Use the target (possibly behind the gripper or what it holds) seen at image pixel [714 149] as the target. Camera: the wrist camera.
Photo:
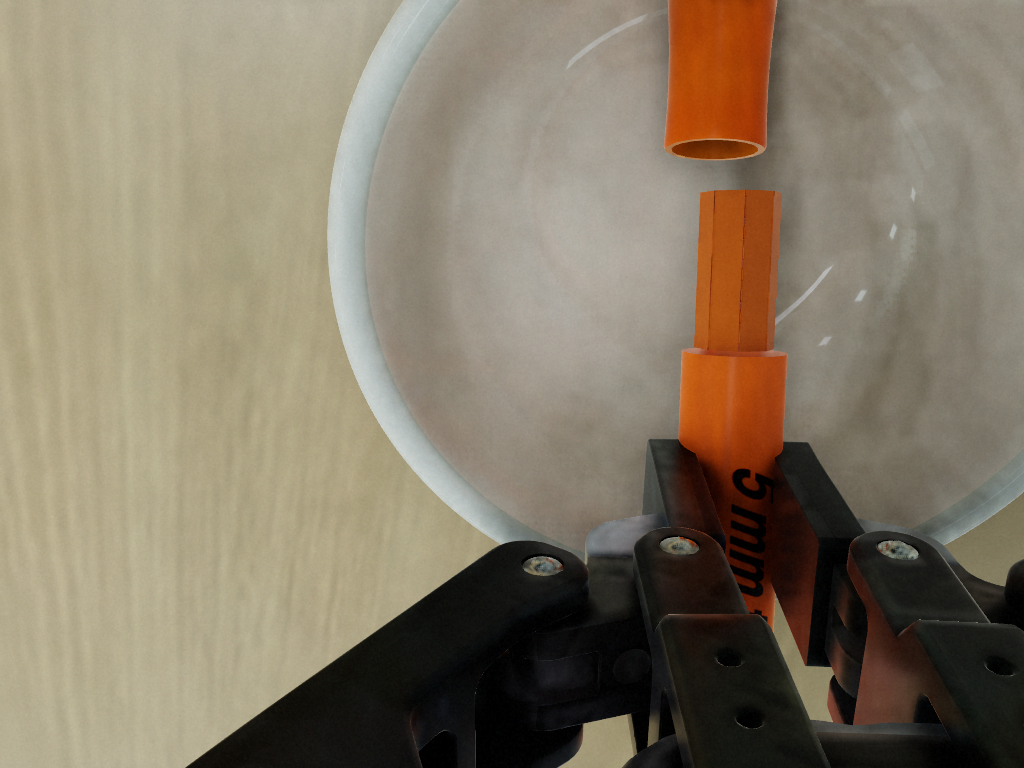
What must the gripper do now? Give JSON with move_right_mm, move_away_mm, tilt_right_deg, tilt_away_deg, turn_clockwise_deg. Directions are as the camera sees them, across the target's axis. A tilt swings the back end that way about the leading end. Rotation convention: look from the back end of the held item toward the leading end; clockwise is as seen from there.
{"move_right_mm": -4.8, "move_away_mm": 5.3, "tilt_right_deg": -1, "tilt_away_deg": -6, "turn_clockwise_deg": 0}
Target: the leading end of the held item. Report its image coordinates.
[740, 192]
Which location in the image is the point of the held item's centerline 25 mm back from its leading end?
[734, 340]
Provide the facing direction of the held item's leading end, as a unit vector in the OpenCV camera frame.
[0.02, -0.99, -0.13]
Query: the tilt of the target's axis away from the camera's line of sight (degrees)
77 degrees
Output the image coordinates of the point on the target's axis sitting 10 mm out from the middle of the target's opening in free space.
[711, 207]
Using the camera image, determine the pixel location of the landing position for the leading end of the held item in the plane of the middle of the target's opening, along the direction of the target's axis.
[743, 142]
